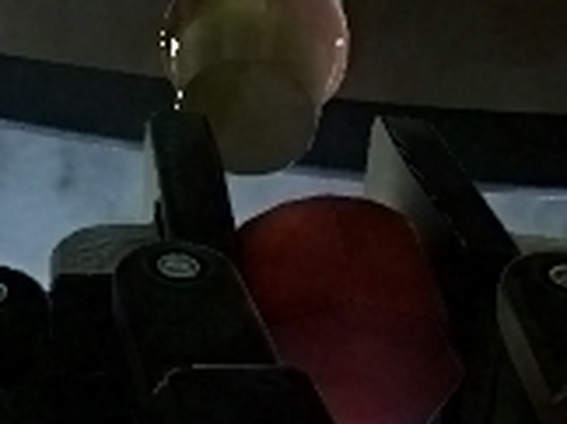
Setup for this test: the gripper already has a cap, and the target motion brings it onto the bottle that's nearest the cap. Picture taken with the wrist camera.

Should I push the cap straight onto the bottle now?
No. Tilt the cap's tail end 10° to the left and 8° toward the viewer, pivoting on its leading end. Shift the cap 10 mm to the left. Then push it straight on.

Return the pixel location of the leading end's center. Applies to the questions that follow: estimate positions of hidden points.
[320, 273]

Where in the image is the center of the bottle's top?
[246, 119]

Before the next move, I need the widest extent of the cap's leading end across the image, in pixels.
218

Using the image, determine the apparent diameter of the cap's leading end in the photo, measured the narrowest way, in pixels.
147

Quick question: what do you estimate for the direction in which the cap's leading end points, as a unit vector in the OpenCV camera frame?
[0.03, -0.60, 0.80]

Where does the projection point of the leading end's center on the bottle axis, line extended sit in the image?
[230, 261]

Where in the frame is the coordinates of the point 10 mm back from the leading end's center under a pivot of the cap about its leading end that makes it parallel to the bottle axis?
[320, 334]
